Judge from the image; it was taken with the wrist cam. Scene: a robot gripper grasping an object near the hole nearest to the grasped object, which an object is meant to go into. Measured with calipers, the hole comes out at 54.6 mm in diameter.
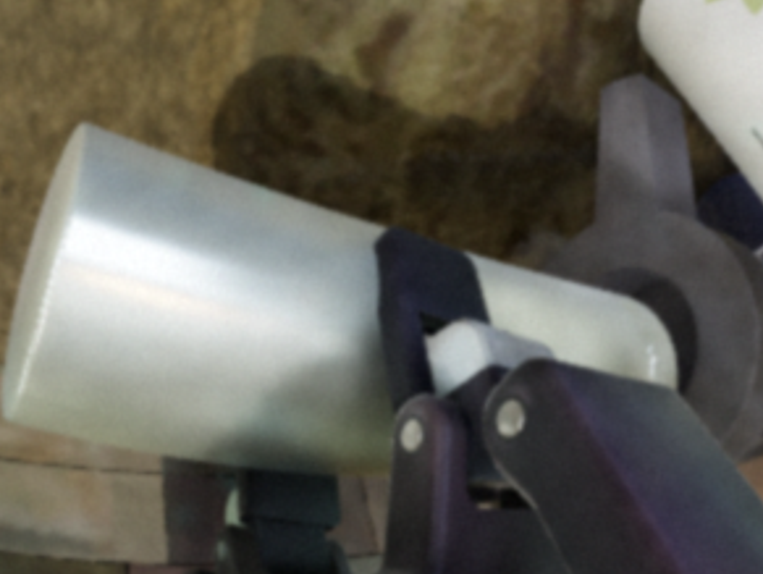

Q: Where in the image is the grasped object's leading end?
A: (599, 383)

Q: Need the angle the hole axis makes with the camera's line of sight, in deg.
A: 34 degrees

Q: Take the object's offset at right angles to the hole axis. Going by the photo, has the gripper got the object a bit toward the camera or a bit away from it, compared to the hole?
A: A bit toward the camera, 4.6 mm.

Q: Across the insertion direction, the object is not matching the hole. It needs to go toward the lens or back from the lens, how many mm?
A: Back from the lens, 4.6 mm.

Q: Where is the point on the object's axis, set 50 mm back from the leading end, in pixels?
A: (476, 370)

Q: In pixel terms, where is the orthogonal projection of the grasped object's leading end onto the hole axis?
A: (592, 346)

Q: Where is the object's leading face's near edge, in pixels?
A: (677, 392)

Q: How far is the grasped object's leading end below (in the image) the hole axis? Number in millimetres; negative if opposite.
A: 10.9

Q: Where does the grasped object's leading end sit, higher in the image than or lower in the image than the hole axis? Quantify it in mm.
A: Lower, 10.9 mm

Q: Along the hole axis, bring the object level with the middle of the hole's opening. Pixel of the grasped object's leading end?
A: (628, 385)

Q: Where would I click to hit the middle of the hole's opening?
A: (621, 350)

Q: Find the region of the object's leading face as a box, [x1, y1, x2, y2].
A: [531, 294, 678, 472]
